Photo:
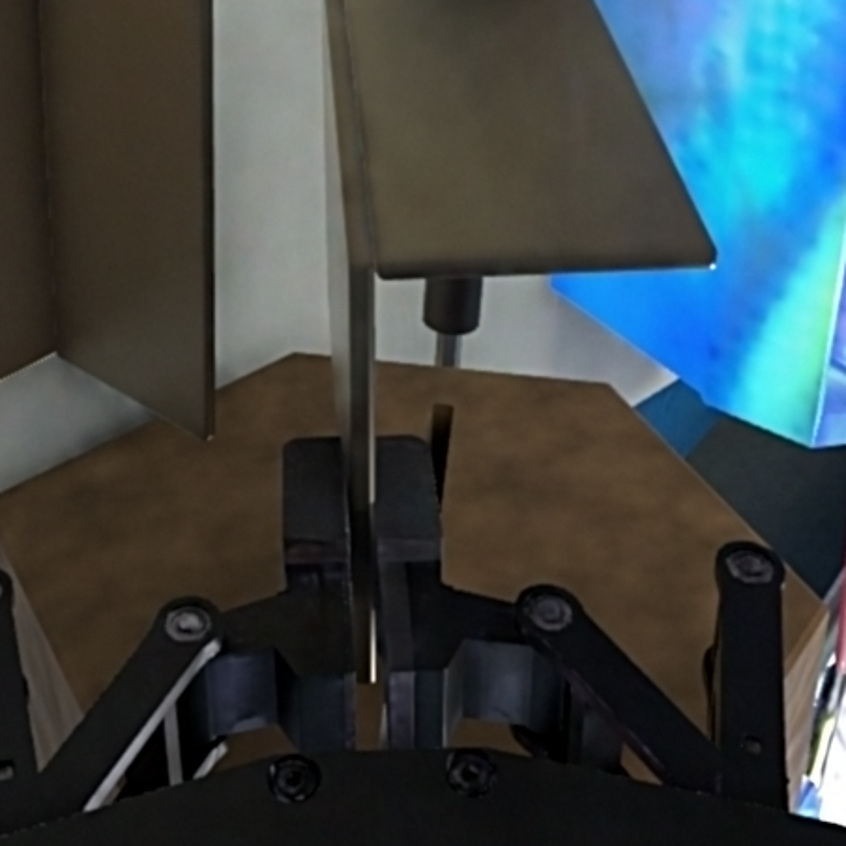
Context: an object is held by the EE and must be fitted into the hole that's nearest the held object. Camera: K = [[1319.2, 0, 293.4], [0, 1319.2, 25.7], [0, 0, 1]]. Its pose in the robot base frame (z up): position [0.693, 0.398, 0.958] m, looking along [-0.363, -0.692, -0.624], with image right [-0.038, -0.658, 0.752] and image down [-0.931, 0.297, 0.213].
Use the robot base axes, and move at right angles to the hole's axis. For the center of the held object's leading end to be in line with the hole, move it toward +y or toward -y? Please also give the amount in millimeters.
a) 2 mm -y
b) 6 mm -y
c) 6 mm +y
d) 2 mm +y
b

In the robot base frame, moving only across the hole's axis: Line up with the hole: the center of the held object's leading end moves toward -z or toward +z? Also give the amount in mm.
11 mm +z

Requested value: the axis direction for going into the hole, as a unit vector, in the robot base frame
[-1.00, 0.04, 0.00]

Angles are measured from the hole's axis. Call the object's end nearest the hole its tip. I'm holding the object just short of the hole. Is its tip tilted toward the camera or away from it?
Away from the camera.

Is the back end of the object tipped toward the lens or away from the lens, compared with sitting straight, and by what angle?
Toward the lens, 9°

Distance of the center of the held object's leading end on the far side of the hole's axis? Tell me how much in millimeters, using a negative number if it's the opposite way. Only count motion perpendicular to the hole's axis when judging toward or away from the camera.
2

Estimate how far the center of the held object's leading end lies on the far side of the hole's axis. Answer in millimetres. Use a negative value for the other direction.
2

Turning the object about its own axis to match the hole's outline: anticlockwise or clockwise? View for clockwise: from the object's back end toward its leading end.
clockwise

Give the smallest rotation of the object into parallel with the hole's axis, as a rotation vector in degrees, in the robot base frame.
[0, 5, -7]

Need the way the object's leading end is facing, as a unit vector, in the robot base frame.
[-0.99, -0.08, -0.08]

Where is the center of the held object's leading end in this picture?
(347, 458)

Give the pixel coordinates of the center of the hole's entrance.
(421, 554)

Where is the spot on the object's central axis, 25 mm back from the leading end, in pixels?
(345, 336)

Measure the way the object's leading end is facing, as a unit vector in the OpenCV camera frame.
[0.03, 0.88, 0.47]

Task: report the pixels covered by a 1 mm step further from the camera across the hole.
4.4

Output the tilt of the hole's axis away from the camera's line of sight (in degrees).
49

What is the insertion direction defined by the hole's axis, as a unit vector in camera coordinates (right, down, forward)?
[0.01, 0.94, 0.33]

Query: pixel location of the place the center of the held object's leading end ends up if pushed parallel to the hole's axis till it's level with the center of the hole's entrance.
(347, 543)

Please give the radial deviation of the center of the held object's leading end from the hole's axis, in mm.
12
